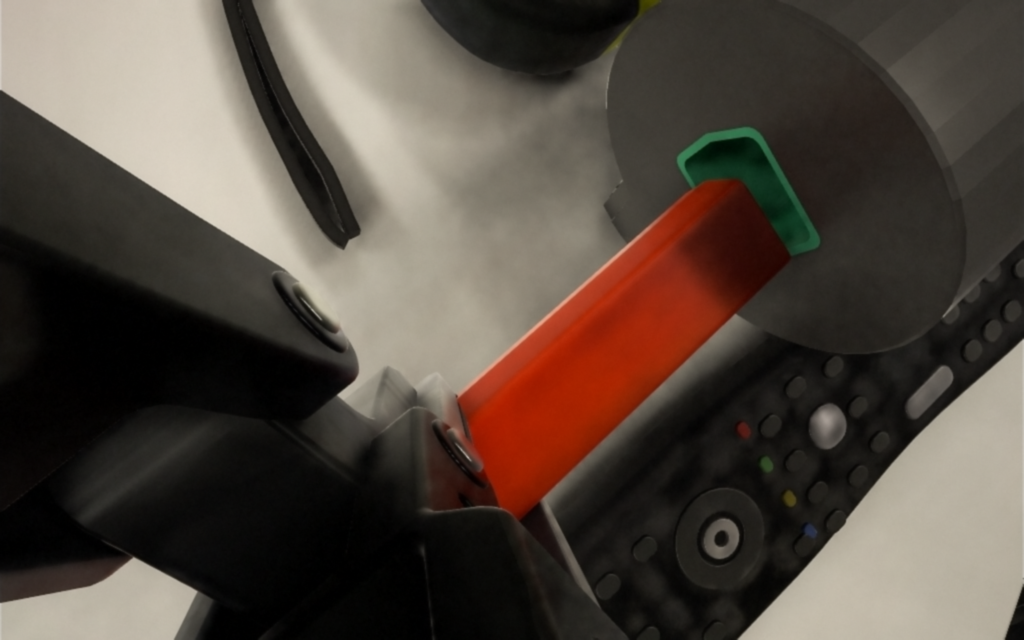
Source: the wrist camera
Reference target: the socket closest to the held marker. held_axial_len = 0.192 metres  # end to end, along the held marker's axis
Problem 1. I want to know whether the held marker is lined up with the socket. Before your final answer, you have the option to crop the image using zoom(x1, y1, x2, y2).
zoom(410, 20, 920, 530)
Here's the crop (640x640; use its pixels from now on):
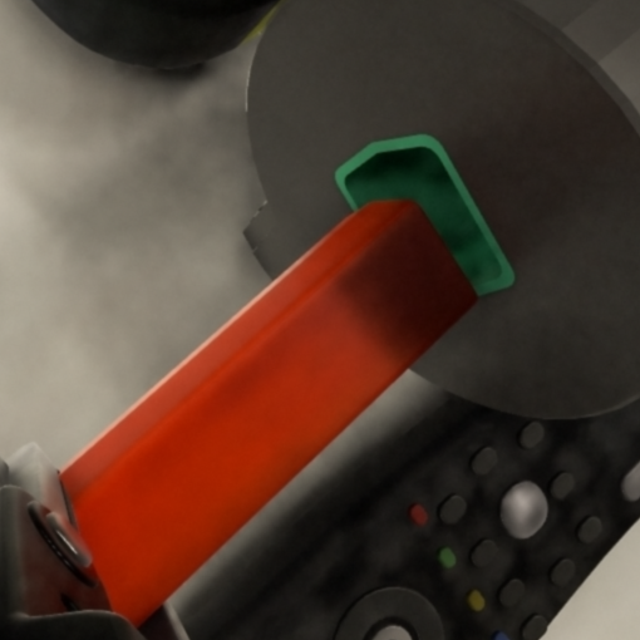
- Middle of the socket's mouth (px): [417, 224]
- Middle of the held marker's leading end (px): [409, 257]
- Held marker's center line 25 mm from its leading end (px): [288, 368]
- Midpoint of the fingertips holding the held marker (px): [43, 566]
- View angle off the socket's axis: 55°
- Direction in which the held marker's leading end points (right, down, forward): [0.74, -0.64, 0.19]
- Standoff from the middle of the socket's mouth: 4.9 mm
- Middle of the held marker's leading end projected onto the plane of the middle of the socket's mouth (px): [432, 237]
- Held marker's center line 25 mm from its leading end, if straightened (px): [283, 361]

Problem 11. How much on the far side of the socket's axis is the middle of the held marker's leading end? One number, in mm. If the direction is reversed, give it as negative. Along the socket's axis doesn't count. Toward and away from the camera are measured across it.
-0.5

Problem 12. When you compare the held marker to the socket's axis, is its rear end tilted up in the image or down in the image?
Down

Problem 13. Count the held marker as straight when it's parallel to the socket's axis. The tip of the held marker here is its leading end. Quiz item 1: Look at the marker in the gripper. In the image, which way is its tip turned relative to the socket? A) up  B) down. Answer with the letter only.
A

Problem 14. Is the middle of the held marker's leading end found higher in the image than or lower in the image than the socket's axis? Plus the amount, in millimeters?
2.9 mm lower
